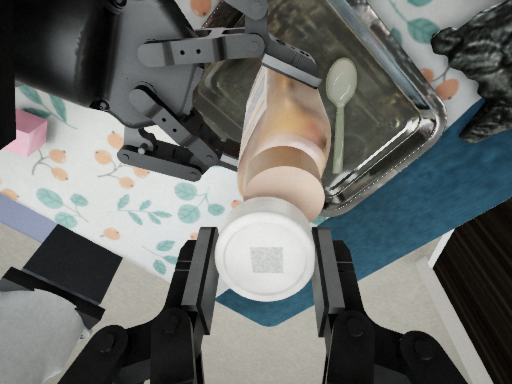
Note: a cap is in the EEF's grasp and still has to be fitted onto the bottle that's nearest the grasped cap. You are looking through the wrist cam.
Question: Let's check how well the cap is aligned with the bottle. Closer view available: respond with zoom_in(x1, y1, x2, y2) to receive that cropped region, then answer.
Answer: zoom_in(180, 120, 370, 310)
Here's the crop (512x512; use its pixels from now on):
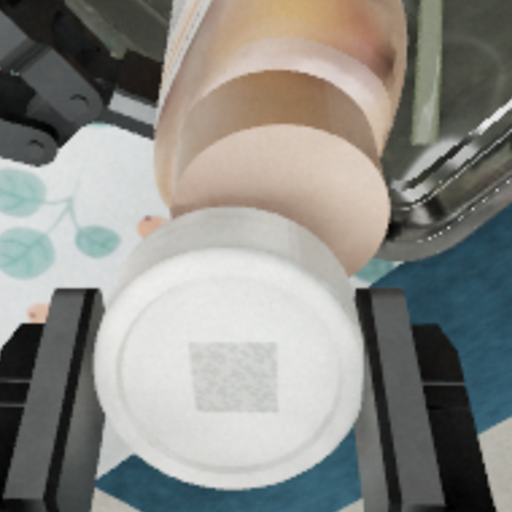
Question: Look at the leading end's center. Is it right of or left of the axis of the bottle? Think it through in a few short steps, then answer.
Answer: Leading end at (232, 321), bottle at (279, 218)
Gap along the axis ≈ 11.2 mm
Pushed straight on, it lands at (232, 276)
Its miss has a component of 48.7 px left
Scale that way ≈ 5.79 px/mm
Offset = 48.7 / 5.79 = 8.4 mm
Answer: Left
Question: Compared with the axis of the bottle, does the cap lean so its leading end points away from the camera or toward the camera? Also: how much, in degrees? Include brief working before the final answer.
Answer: Leading end at (232, 321)
10 mm back along its center line: (230, 351)
If it were straight, that would be at (231, 366)
The difference has a component of 13.0 px toward the camera
At about 4.41 px/mm, that's 13.0 / 4.41 = 2.9 mm
Its back end leans asin(2.9 / 10) = 17° that way, so its leading end points away from the camera
Answer: Away, 17 degrees
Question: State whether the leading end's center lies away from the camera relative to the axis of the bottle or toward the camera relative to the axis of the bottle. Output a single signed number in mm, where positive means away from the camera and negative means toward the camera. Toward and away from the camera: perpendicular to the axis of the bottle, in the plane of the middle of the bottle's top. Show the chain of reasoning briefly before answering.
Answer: Leading end at (232, 321), bottle at (279, 218)
Gap along the axis ≈ 11.2 mm
Pushed straight on, it lands at (232, 276)
Its miss has a component of 57.4 px away from the camera
Scale that way ≈ 4.44 px/mm
Offset = 57.4 / 4.44 = 12.9 mm
Answer: 12.9
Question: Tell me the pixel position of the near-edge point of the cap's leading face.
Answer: (228, 205)
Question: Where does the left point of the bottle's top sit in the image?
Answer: (169, 220)
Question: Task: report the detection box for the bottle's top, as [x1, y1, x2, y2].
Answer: [171, 125, 389, 298]
